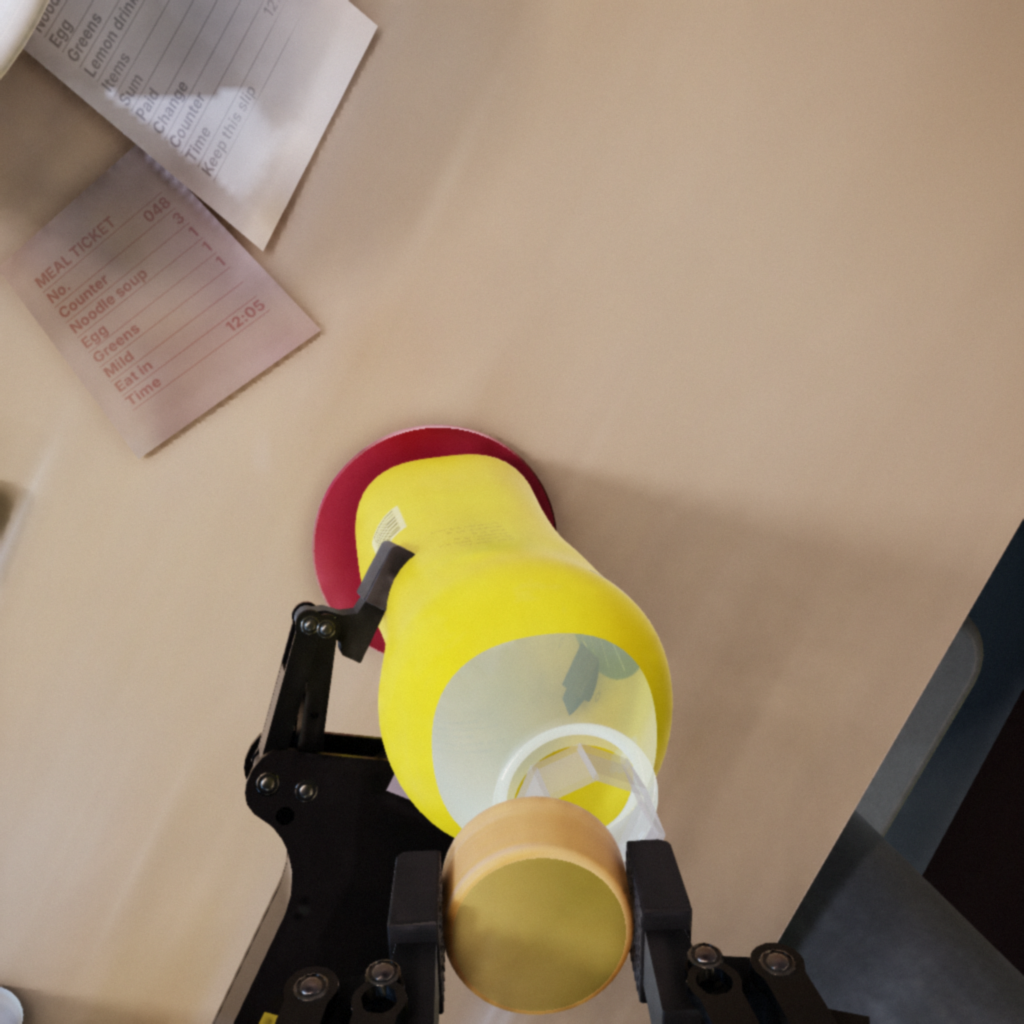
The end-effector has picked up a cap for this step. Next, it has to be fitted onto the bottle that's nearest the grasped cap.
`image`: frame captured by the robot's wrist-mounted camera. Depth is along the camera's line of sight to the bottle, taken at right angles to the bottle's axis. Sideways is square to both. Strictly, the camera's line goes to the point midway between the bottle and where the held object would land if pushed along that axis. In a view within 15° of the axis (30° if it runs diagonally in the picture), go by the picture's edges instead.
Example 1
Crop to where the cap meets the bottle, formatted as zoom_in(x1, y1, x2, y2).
zoom_in(280, 494, 810, 1024)
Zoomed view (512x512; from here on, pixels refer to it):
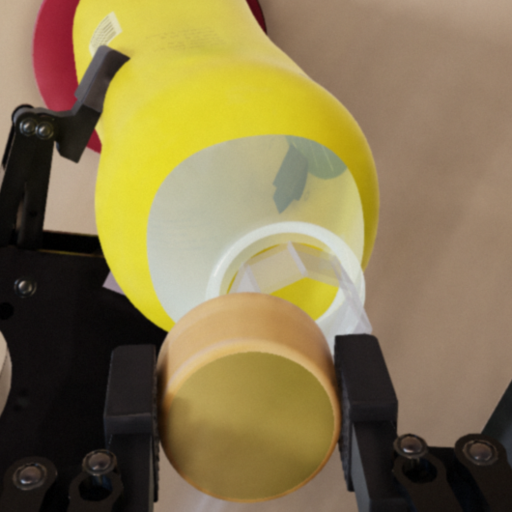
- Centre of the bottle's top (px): (304, 335)
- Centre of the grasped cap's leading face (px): (244, 370)
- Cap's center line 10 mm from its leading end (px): (248, 404)
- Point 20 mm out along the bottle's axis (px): (335, 396)
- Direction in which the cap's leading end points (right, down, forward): [-0.04, -0.24, 0.97]
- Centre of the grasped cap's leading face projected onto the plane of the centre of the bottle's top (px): (240, 359)

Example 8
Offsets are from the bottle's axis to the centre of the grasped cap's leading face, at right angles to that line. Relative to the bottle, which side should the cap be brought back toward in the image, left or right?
Right

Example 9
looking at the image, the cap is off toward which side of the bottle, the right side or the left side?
the left side

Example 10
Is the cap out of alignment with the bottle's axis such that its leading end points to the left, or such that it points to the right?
Right

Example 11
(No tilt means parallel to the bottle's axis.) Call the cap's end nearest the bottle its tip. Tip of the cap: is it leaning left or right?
Right.
